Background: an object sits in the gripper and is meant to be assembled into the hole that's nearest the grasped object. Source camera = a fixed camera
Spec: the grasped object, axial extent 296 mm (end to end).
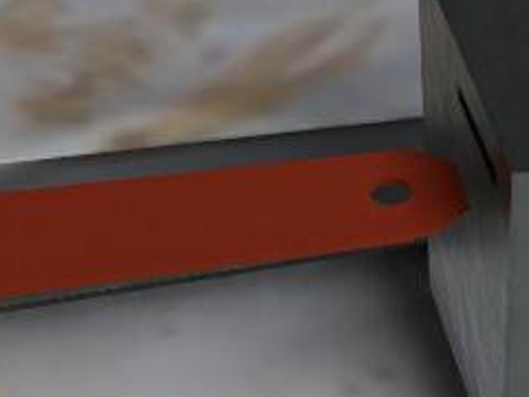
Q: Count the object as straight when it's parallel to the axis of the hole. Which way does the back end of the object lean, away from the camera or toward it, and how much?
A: Away from the camera, 5 degrees.

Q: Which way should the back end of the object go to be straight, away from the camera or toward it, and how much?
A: Toward the camera, 5 degrees.

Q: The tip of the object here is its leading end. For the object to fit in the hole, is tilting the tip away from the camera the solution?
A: Yes

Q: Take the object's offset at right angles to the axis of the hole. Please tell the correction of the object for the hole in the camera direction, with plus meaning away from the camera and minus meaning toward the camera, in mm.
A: -2.7 mm

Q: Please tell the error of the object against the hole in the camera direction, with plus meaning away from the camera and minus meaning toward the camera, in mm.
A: +2.7 mm

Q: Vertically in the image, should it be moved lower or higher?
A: Higher

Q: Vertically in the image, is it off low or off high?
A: Low
